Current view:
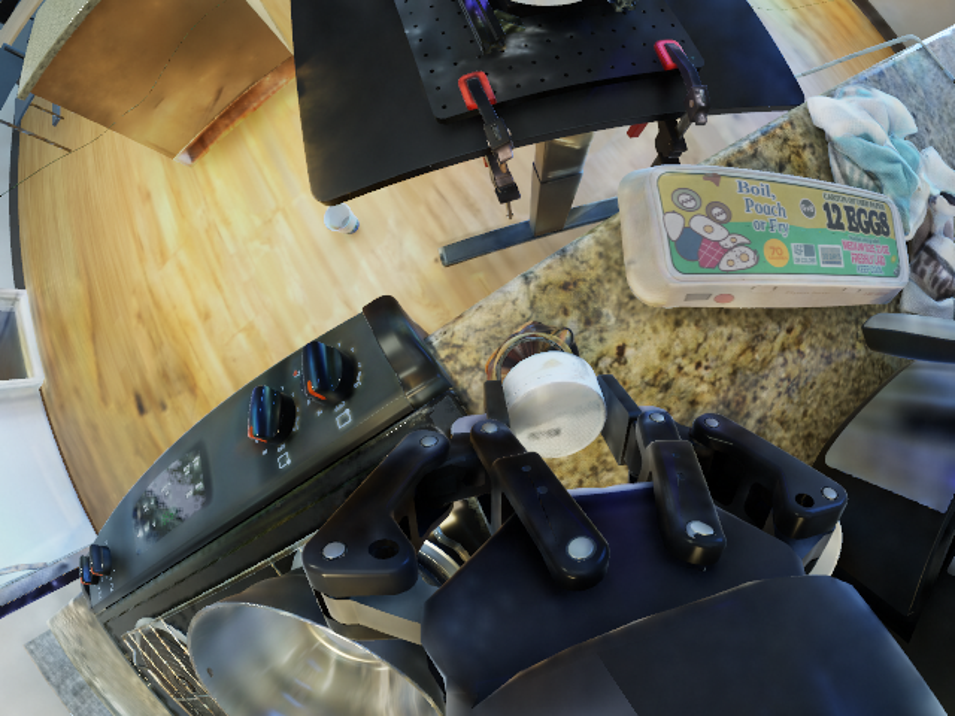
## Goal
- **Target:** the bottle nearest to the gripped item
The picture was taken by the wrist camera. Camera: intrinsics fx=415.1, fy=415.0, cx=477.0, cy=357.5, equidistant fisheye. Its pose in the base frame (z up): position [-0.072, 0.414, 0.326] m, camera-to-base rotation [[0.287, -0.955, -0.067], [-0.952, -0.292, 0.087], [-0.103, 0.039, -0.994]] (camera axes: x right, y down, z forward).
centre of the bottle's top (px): (535, 376)
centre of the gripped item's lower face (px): (549, 392)
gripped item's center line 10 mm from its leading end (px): (553, 408)
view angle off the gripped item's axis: 39°
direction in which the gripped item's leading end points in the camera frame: [-0.02, -0.54, 0.84]
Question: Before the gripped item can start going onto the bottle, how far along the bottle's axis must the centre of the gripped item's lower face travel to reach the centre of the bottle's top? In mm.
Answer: Unclear from nearly end-on: probably 5 to 24 mm. A look from the side would settle it.
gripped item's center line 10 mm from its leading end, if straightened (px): (550, 396)
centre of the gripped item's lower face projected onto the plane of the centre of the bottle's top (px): (547, 389)
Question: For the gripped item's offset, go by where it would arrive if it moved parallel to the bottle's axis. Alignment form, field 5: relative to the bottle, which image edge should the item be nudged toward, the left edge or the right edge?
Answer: Left edge
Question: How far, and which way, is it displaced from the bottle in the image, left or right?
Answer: 5.4 mm right
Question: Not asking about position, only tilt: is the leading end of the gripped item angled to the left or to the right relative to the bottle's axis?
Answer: left
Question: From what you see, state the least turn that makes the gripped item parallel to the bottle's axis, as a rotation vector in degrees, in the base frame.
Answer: [-15, 27, 0]
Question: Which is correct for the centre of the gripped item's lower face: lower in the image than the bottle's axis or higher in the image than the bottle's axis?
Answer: lower
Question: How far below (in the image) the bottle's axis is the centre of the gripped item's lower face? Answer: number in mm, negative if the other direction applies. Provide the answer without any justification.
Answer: 5.9
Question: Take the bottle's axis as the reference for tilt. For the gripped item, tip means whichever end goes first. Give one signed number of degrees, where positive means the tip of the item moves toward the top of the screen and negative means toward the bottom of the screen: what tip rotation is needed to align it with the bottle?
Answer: -30
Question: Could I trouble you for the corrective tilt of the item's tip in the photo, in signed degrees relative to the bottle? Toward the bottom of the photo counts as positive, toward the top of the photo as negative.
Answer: +30°
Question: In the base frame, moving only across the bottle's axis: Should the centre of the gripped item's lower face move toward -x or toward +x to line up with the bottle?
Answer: +x
